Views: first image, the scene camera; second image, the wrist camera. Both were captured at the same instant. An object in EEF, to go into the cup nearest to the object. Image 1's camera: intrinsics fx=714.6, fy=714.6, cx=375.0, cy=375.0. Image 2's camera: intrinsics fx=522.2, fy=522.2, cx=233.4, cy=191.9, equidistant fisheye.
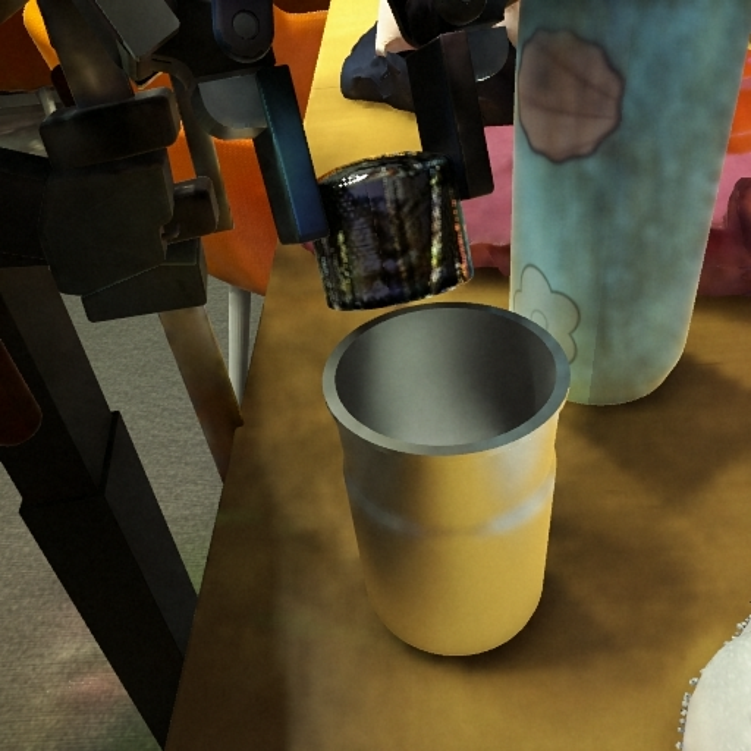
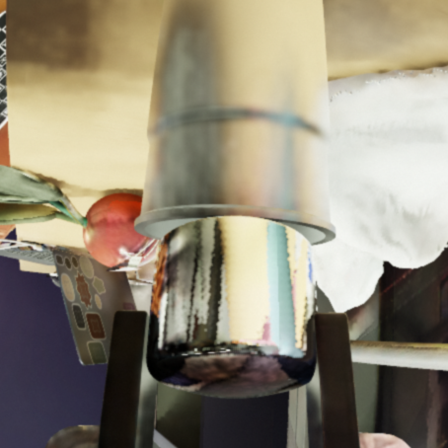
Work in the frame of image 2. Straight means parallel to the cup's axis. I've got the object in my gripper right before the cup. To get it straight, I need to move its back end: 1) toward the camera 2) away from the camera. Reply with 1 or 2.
2
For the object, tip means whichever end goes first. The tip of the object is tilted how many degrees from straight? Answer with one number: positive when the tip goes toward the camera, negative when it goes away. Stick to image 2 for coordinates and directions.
-22°
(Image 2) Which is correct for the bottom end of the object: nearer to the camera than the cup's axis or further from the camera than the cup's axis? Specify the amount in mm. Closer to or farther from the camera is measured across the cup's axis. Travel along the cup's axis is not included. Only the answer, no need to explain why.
nearer, 24 mm
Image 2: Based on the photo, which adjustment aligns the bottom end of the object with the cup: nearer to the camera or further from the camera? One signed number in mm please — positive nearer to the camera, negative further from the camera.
-24
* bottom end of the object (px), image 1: (400, 290)
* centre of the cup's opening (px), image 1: (443, 370)
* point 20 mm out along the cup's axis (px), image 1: (440, 298)
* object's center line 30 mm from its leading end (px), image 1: (373, 169)
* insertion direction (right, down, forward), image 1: [0.10, 0.78, 0.62]
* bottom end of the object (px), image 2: (234, 256)
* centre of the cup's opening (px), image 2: (234, 233)
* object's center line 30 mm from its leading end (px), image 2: (231, 378)
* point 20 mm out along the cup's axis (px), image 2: (232, 303)
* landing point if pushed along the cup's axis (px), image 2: (236, 218)
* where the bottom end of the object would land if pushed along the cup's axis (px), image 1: (403, 321)
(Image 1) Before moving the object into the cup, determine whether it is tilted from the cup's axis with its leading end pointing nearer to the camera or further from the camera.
nearer
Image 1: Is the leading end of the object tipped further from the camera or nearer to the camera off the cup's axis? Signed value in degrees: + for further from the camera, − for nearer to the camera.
-21
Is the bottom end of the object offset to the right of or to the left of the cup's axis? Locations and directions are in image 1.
left
